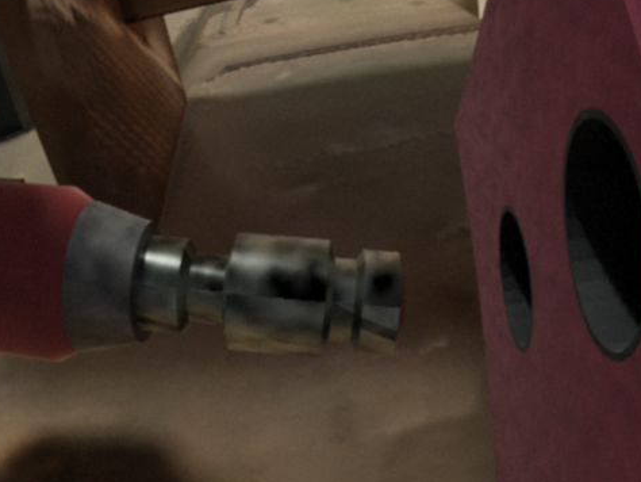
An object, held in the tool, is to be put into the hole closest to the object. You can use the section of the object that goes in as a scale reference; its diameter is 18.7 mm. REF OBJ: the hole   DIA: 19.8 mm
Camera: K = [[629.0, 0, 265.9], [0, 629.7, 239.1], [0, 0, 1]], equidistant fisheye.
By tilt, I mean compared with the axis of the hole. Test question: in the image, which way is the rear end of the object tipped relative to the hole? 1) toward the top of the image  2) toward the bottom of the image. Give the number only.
1
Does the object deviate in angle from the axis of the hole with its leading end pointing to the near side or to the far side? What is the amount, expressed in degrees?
7° to the far side
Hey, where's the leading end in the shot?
[400, 305]
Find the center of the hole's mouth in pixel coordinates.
[514, 278]
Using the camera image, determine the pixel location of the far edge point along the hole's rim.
[502, 281]
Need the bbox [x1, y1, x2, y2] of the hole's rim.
[499, 210, 531, 347]
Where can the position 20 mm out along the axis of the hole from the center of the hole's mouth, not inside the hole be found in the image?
[379, 295]
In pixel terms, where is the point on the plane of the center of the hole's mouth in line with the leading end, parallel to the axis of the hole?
[515, 290]
